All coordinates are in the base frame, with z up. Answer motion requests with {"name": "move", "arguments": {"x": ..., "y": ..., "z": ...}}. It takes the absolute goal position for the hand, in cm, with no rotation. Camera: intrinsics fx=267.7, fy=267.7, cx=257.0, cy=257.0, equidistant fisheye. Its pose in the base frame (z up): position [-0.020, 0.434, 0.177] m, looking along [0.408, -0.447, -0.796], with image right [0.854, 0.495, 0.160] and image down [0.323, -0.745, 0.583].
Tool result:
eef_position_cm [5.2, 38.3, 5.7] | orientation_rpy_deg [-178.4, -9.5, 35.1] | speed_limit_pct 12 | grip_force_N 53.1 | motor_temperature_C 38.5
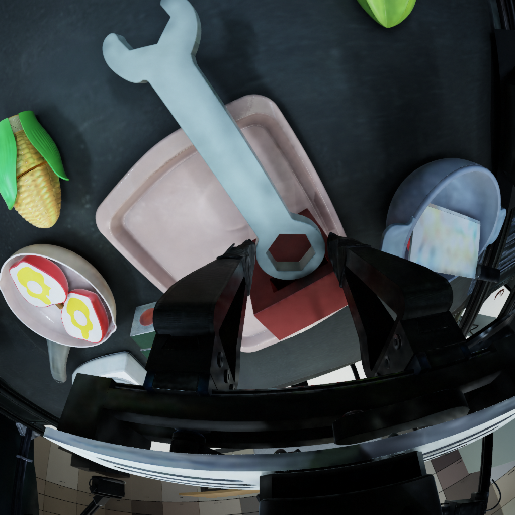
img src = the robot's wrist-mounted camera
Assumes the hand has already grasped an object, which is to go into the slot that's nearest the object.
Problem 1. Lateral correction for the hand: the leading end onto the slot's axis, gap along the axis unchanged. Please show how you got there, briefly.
Now at [5.2, 38.3, 5.7]
Move by [-0.2, -0.3, -0.4]
x: 5.2 - 0.2 = 5.0
y: 38.3 - 0.3 = 38.0
z: 5.7 - 0.4 = 5.3
Answer: {"name": "move", "arguments": {"x": 5.0, "y": 38.0, "z": 5.3}}
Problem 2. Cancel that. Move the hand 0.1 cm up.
{"name": "move", "arguments": {"x": 5.2, "y": 38.3, "z": 5.8}}
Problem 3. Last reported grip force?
53.1 N
